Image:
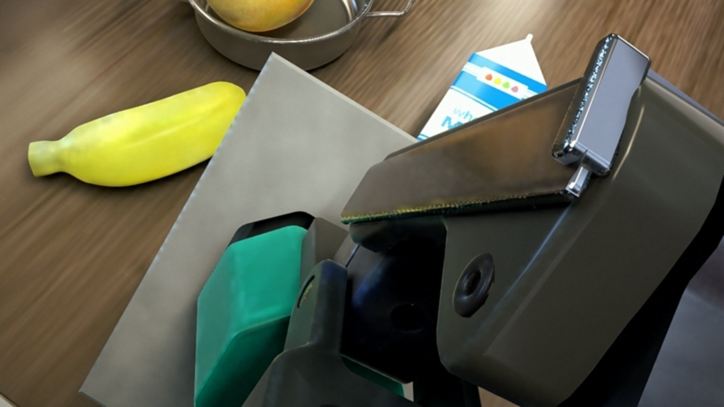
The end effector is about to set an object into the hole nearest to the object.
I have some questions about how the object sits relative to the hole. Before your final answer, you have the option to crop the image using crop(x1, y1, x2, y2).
crop(110, 57, 460, 407)
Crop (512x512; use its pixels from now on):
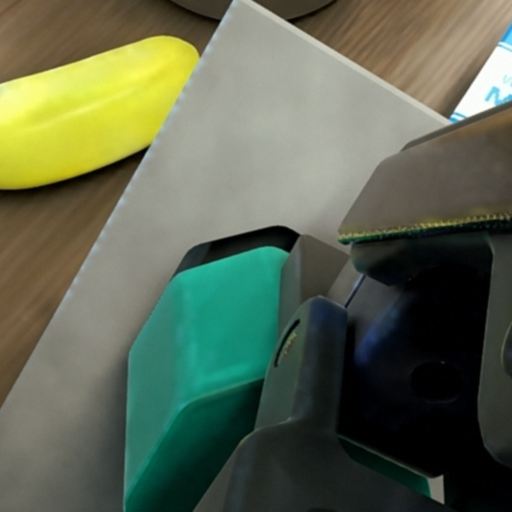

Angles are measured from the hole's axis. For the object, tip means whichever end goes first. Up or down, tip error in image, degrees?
Up 14°

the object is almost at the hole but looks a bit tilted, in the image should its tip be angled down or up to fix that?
its tip should be angled down.

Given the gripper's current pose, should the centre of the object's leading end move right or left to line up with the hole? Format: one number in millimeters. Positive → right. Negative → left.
1

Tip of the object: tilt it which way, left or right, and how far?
16° to the right

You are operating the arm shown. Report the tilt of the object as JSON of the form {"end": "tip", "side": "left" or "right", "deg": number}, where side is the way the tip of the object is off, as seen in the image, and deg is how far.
{"end": "tip", "side": "left", "deg": 16}

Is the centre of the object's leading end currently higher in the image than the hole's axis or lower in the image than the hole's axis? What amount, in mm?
0 mm

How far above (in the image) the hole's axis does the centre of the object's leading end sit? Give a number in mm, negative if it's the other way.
0
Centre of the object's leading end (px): (252, 359)
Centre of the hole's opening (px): (264, 349)
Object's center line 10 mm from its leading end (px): (259, 390)
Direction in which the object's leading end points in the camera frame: [-0.22, -0.34, 0.92]
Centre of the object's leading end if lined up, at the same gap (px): (256, 360)
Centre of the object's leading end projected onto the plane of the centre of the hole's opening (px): (260, 348)
